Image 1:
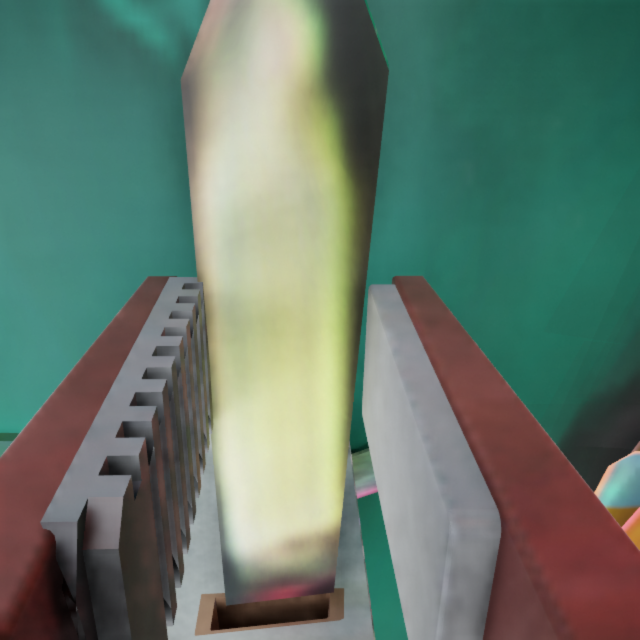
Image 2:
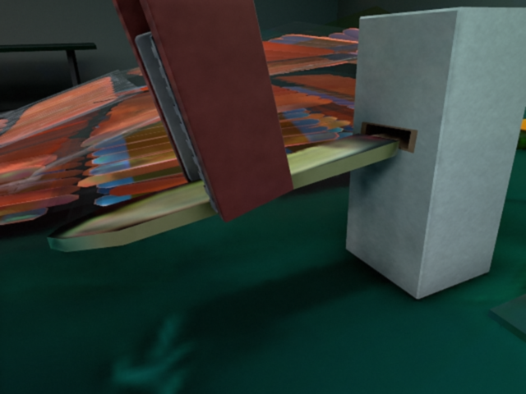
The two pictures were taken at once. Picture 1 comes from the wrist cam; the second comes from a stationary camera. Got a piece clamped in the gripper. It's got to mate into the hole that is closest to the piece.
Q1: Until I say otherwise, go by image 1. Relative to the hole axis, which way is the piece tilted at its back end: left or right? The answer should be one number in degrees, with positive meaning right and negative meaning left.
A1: 0.1
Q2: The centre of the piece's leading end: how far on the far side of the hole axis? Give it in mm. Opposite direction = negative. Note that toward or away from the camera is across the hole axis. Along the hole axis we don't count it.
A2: 2.6
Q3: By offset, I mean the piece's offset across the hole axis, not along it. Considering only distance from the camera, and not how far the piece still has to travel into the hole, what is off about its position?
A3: It is too far from the camera
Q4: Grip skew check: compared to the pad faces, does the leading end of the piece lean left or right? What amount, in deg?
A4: Left, 0.2°
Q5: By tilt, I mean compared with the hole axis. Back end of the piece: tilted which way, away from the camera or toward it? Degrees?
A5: Away from the camera, 6.7°
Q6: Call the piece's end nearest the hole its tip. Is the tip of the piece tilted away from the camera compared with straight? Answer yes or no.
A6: no
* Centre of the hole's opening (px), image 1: [271, 611]
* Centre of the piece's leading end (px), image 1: [281, 590]
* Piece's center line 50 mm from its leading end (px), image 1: [280, 342]
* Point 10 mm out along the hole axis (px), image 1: [271, 579]
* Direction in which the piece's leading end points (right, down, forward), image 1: [-0.03, 0.85, 0.53]
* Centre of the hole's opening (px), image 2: [386, 134]
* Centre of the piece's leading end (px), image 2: [378, 141]
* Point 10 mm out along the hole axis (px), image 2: [360, 138]
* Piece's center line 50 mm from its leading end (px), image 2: [233, 186]
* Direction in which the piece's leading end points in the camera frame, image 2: [0.89, -0.29, 0.35]
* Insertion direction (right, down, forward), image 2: [0.90, -0.18, 0.40]
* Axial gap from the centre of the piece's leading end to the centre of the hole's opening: 1.5 mm
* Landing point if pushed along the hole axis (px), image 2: [381, 141]
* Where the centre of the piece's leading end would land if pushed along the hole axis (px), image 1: [281, 595]
